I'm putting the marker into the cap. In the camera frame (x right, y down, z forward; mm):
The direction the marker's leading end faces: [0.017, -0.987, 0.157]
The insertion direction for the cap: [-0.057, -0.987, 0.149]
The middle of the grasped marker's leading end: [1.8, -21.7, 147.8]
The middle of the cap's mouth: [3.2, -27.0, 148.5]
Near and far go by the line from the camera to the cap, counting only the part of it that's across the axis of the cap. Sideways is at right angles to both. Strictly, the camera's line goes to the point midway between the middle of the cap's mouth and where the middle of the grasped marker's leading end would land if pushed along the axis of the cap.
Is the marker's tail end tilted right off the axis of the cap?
No
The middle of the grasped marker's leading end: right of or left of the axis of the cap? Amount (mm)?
Left, 2 mm
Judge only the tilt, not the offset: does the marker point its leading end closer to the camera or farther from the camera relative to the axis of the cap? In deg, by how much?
Farther, 1°
